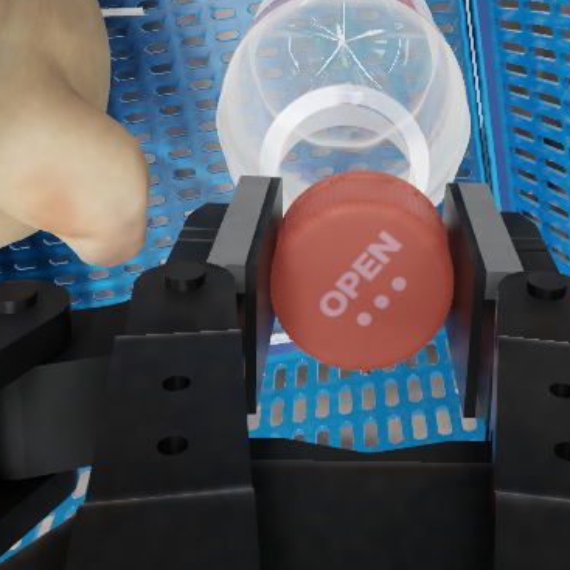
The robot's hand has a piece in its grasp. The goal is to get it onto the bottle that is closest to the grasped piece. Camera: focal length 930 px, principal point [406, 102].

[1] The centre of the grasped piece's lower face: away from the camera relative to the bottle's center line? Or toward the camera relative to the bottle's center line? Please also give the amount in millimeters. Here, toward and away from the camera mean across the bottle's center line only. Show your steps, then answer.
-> Leading end at [362, 252], bottle at [345, 169]
Gap along the axis ≈ 22.3 mm
Pushed straight on, it lands at [359, 207]
Its miss has a component of 38.5 px away from the camera
Scale that way ≈ 5.04 px/mm
Offset = 38.5 / 5.04 = 7.6 mm
Answer: 7.6 mm away

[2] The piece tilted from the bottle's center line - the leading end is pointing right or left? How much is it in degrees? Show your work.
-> Leading end at [362, 252]
10 mm back along its center line: [362, 276]
If it were straight, that would be at [363, 277]
The difference has a component of 1.1 px left
At about 6.42 px/mm, that's 1.1 / 6.42 = 0.2 mm
Its rear end leans asin(0.2 / 10) = 1° that way, so its leading end points right
Answer: 1° right
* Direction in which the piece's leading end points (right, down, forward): [-0.05, -0.21, 0.98]
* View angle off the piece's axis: 22°
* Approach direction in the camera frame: [-0.07, -0.23, 0.97]
